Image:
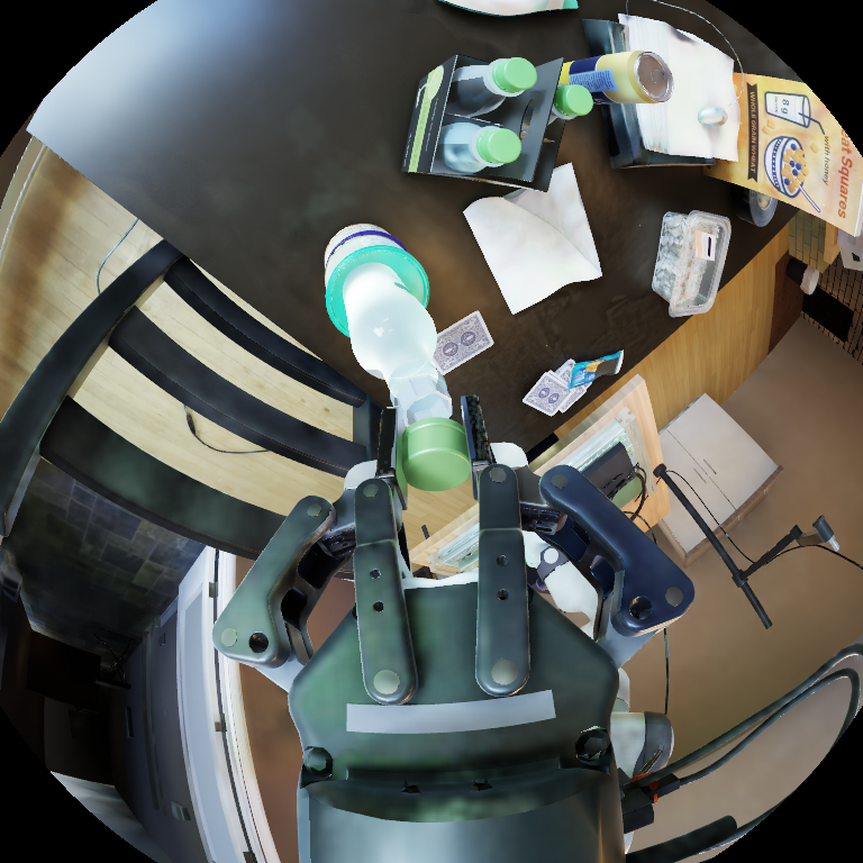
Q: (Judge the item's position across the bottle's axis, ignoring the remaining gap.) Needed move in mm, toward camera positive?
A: 5.4 mm
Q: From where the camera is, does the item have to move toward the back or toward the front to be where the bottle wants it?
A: front
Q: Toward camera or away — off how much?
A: 5.4 mm away from the camera.
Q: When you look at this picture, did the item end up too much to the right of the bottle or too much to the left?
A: left
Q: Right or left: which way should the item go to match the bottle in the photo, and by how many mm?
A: Right, 2.4 mm
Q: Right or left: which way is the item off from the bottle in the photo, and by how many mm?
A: Left, 2.4 mm
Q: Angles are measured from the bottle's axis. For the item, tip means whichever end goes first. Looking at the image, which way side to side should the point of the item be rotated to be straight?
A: Left
